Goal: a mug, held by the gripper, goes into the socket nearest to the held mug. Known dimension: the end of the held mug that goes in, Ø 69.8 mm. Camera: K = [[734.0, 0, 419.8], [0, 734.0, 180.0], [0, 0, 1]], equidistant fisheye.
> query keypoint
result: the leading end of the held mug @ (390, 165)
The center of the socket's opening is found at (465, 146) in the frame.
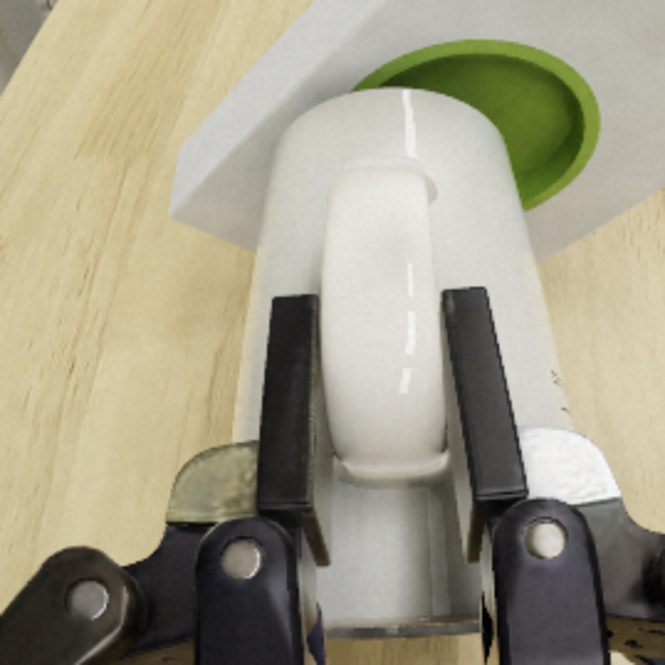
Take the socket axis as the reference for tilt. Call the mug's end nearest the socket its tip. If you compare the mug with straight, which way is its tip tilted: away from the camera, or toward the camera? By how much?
Toward the camera, 2 degrees

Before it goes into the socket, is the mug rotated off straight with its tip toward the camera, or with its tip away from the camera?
It's rotated with its tip toward the camera.

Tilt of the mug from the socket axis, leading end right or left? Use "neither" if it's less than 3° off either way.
neither

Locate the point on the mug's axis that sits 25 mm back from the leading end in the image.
(393, 237)

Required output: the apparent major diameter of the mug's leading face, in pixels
231

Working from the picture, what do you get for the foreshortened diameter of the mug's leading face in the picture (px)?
146

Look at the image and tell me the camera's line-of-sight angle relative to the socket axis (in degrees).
48

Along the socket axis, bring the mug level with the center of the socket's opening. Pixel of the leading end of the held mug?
(389, 160)
